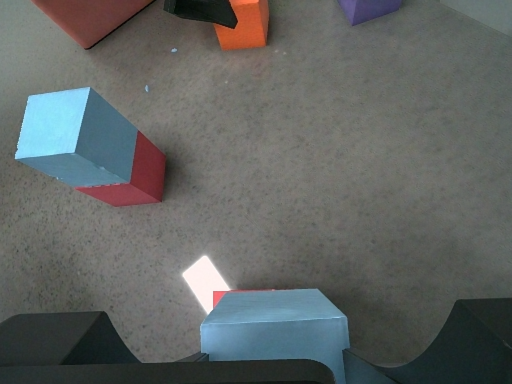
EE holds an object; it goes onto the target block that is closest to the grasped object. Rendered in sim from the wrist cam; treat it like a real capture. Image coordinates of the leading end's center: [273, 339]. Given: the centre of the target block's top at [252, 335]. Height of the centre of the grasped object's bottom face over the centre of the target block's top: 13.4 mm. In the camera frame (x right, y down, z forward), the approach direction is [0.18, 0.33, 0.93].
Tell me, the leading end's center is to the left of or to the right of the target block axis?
right

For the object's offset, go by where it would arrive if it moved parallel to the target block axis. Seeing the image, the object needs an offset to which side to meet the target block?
The left

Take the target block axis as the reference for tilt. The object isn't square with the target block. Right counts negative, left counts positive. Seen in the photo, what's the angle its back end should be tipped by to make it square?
9°

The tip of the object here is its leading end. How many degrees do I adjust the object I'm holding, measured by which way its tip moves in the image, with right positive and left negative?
9°

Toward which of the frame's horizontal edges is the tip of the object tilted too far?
Toward the top edge

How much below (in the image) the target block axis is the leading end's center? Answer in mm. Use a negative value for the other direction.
-0.5

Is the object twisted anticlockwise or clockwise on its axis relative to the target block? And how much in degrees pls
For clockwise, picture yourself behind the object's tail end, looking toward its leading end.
0°
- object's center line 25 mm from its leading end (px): [274, 357]
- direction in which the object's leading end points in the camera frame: [0.03, 0.16, 0.99]
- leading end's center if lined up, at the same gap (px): [248, 339]
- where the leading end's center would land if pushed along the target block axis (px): [275, 335]
